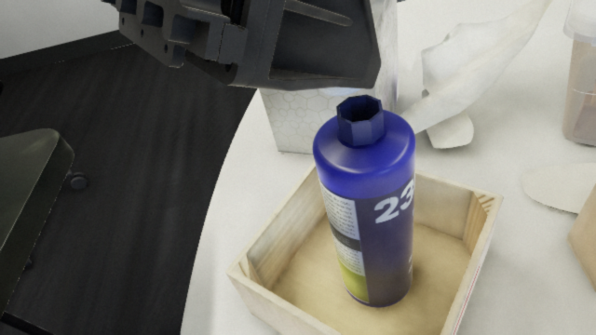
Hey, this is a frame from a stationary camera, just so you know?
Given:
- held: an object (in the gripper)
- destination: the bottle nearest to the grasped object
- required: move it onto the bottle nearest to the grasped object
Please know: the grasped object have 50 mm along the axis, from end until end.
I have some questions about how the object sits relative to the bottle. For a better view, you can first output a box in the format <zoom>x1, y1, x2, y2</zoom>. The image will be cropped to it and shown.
<zoom>300, 40, 430, 170</zoom>
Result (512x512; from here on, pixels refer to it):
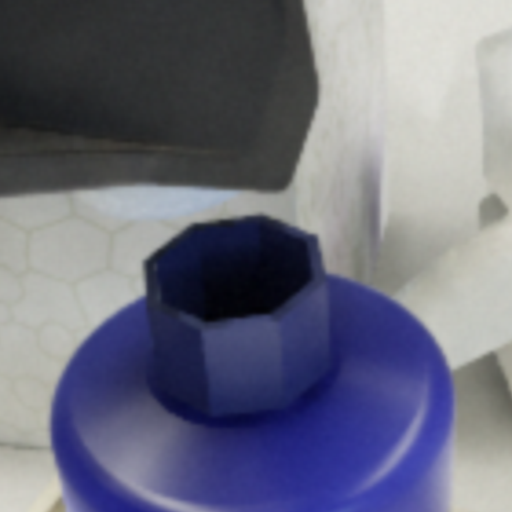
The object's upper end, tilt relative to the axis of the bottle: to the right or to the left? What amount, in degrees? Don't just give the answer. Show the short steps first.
Bottom at (181, 142)
10 mm back along its center line: (159, 73)
If it were straight, that would be at (172, 67)
The difference has a component of 13.6 px to the left
At about 8.84 px/mm, that's 13.6 / 8.84 = 1.5 mm
Its upper end leans asin(1.5 / 10) = 9° that way, so its bottom points to the right
So: Left, 9 degrees
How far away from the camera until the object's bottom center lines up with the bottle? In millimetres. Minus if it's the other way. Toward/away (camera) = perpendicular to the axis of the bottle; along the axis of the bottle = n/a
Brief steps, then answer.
Bottom at (181, 142), bottle at (232, 269)
Gap along the axis ≈ 9.3 mm
Pushed straight on, it lands at (188, 207)
Its miss has a component of 67.4 px further from the camera
Scale that way ≈ 4.94 px/mm
Offset = 67.4 / 4.94 = 13.6 mm
So: -13.6
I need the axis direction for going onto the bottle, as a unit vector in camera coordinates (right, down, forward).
[0.19, 0.69, 0.70]
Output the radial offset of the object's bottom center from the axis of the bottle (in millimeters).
14.3 mm
